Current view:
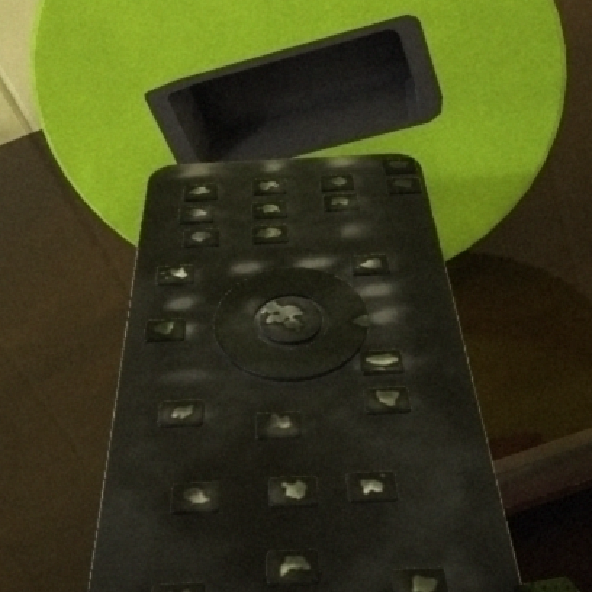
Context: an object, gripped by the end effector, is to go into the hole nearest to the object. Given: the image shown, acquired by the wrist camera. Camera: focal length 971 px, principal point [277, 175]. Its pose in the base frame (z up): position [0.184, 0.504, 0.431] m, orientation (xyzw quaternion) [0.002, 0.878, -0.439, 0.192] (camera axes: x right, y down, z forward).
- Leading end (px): [285, 197]
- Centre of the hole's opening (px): [294, 103]
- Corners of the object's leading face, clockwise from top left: [158, 162], [409, 149], [406, 229], [169, 241]
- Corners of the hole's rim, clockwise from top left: [164, 92], [396, 26], [424, 115], [203, 172]
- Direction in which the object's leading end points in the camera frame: [-0.02, -0.60, 0.80]
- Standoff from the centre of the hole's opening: 36 mm
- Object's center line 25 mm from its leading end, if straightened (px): [279, 272]
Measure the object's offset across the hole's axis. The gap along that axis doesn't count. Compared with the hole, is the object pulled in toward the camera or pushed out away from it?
Pushed out
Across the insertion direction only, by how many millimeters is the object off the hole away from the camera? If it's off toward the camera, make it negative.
+2 mm
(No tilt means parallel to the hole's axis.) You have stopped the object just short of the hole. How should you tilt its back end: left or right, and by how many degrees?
Left, 4°
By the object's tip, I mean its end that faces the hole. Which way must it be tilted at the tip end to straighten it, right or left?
right
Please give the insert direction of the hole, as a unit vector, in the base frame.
[0.11, -0.99, 0.00]
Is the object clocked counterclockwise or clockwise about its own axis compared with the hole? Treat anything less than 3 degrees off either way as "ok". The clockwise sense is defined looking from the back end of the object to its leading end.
Clockwise
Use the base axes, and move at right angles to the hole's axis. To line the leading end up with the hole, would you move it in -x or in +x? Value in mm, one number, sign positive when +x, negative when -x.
-1
